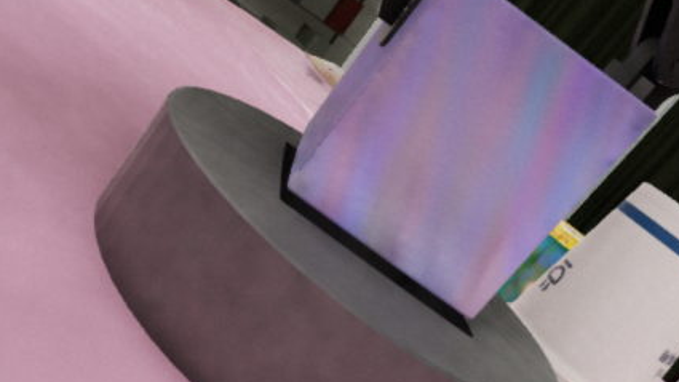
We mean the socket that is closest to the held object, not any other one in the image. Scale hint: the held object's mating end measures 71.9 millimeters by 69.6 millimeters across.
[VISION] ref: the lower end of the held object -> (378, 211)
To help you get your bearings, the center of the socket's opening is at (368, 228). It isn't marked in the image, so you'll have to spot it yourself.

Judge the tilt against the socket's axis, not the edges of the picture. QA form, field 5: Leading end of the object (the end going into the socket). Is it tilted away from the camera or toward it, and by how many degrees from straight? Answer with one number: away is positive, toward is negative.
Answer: 5°
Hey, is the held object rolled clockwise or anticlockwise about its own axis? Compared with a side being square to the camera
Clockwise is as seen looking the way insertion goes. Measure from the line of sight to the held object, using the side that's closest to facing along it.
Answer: Anticlockwise
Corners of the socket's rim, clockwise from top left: (286, 141), (436, 249), (473, 339), (273, 197)
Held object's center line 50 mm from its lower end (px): (475, 92)
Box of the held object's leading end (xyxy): [278, 125, 471, 322]
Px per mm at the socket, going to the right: 3.0
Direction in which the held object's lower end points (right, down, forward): [-0.57, 0.76, 0.33]
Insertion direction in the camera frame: [-0.59, 0.77, 0.23]
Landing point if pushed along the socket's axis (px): (366, 226)
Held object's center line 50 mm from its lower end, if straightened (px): (475, 91)
